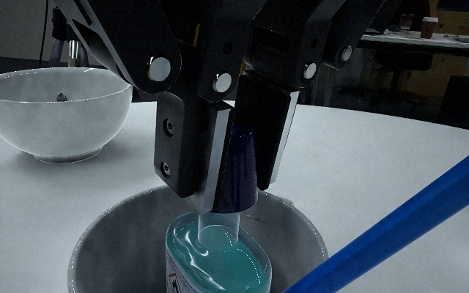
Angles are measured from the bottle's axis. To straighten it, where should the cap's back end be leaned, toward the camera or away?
It should be leaned toward the camera.
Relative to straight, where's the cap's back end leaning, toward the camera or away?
It's leaning away from the camera.
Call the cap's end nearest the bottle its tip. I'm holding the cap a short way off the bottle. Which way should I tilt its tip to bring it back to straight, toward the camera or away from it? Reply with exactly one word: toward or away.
away
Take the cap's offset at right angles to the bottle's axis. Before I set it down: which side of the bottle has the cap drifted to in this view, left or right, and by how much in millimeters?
Right, 2.0 millimeters
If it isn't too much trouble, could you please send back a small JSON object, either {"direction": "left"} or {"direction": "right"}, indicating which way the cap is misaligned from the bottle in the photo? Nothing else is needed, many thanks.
{"direction": "right"}
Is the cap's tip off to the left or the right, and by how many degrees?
The right, 5°
